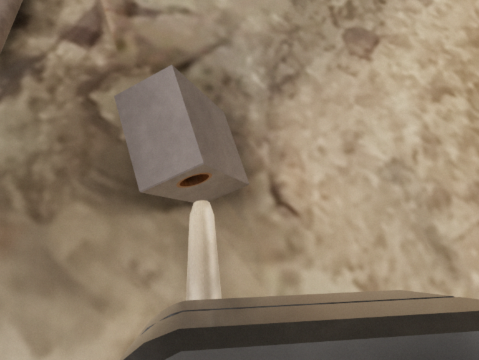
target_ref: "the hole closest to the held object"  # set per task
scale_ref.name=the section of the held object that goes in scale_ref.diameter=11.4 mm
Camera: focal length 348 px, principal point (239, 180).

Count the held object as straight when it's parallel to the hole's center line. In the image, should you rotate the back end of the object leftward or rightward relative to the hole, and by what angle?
Rightward, 16°
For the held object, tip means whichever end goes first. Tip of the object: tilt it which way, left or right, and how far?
16° to the left
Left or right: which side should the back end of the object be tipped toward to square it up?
Right
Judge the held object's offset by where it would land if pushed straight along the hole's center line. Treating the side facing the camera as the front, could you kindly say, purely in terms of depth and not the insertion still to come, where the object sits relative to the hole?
In front of it
